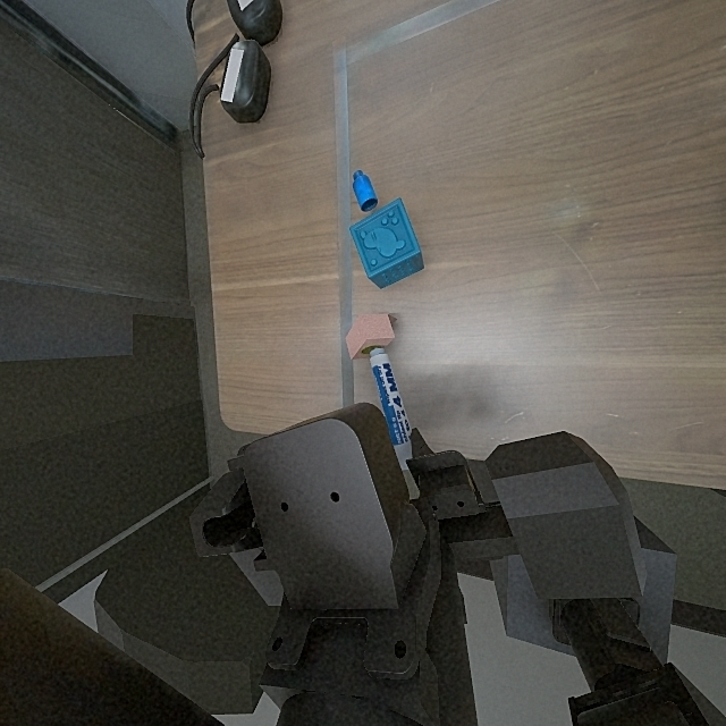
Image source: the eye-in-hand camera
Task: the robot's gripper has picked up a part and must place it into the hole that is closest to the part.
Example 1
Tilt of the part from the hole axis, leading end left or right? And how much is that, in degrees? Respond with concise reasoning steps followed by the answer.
Leading end at (375, 347)
50 mm back along its center line: (391, 400)
If it were straight, that would be at (391, 400)
The difference has a component of 0.0 px right
At about 1.19 px/mm, that's 0.0 / 1.19 = 0.0 mm
Its tail end leans asin(0.0 / 50) = 0° that way
=> 0°
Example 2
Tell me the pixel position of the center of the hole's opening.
(370, 349)
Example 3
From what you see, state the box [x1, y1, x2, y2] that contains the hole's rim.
[361, 345, 379, 353]
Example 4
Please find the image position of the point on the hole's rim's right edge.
(379, 347)
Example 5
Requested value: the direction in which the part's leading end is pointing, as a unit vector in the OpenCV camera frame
[-0.25, -0.92, 0.31]
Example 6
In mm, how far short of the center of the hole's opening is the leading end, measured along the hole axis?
4.3 mm
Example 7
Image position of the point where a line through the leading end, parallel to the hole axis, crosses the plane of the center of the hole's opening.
(374, 343)
